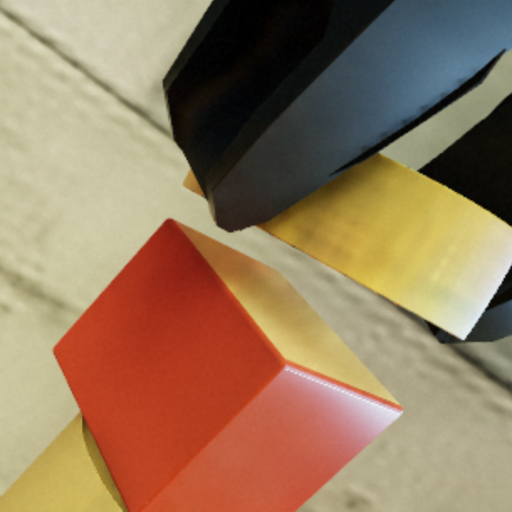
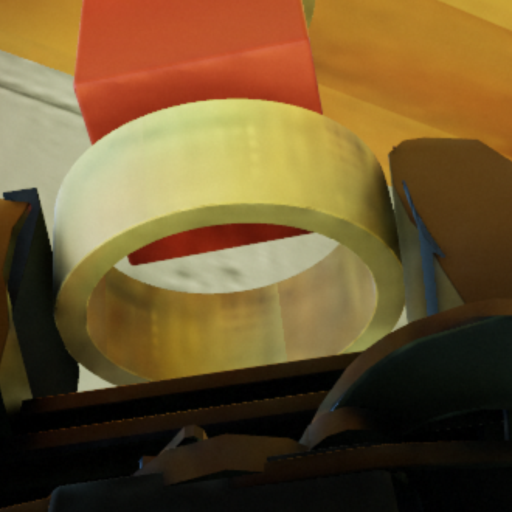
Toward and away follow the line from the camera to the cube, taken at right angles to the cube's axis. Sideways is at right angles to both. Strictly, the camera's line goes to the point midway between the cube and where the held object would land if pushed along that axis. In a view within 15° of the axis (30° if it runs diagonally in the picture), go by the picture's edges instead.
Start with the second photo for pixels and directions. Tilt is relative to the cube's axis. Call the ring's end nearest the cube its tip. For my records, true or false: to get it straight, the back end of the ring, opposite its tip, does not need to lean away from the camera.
True
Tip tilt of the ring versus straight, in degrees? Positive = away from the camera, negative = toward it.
-15°
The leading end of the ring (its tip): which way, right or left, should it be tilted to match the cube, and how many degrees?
Right, 2°
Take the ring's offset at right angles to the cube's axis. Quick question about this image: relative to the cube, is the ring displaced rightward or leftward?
It's displaced rightward.
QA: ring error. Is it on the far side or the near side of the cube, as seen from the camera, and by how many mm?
Far side, 2.2 mm
